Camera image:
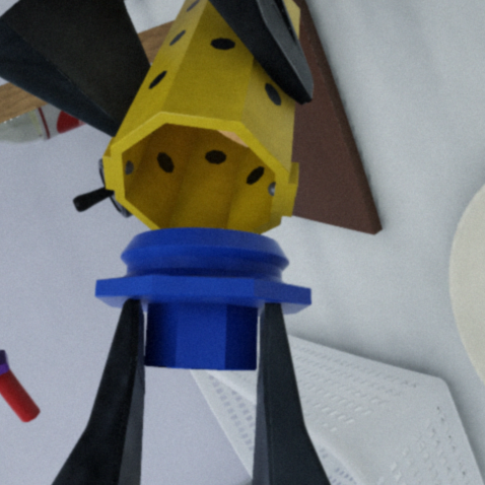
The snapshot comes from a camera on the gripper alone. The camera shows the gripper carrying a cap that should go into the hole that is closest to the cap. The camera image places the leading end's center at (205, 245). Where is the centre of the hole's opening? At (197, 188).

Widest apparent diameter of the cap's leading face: 154 px
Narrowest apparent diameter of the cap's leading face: 33 px
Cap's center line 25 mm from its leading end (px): (201, 351)
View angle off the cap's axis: 78 degrees
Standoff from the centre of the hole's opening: 19 mm
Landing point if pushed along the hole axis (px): (217, 191)
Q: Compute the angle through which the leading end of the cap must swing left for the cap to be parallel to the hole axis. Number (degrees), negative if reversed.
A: -11
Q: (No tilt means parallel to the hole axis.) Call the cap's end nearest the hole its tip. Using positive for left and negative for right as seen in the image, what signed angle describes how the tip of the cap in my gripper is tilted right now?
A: 11°
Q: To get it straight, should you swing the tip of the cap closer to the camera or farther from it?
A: farther
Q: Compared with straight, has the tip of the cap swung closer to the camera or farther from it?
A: closer
